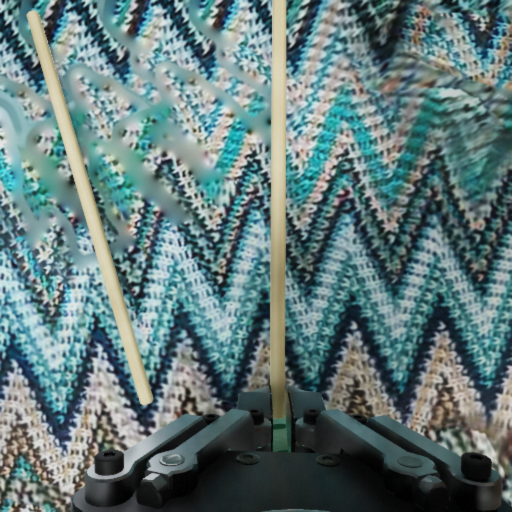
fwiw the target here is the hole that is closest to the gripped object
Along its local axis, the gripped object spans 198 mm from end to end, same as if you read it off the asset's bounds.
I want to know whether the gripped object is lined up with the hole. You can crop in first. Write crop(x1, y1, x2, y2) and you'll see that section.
crop(220, 340, 340, 460)
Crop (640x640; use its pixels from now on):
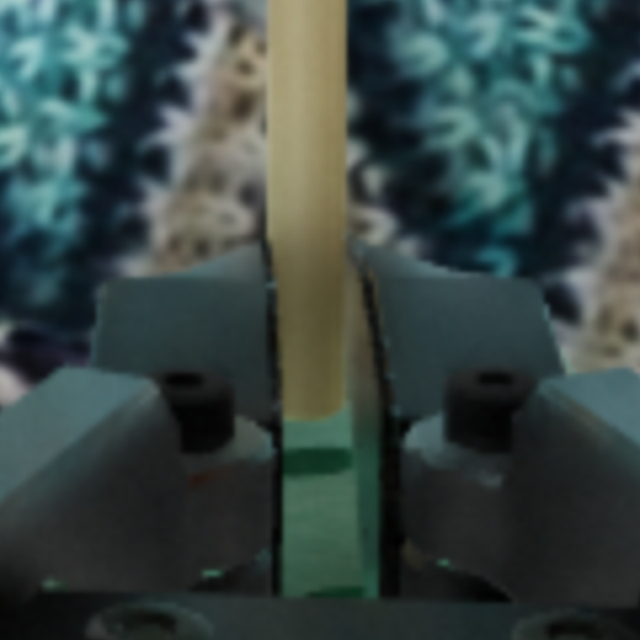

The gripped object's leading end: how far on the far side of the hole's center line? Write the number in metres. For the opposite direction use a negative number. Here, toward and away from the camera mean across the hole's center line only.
-0.0032

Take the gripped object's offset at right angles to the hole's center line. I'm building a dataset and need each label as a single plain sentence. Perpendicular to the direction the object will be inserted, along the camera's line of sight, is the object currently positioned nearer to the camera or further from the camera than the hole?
It is positioned nearer to the camera.
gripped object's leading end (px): [305, 415]
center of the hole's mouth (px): [310, 461]
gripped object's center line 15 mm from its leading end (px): [306, 221]
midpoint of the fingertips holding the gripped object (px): [305, 259]
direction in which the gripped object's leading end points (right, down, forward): [-0.01, 1.00, -0.06]
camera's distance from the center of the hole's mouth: 23.8 cm
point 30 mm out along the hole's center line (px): [281, 85]

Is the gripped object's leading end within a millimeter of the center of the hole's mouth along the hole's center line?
no
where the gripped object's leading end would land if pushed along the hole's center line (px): [309, 475]
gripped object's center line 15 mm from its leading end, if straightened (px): [290, 224]
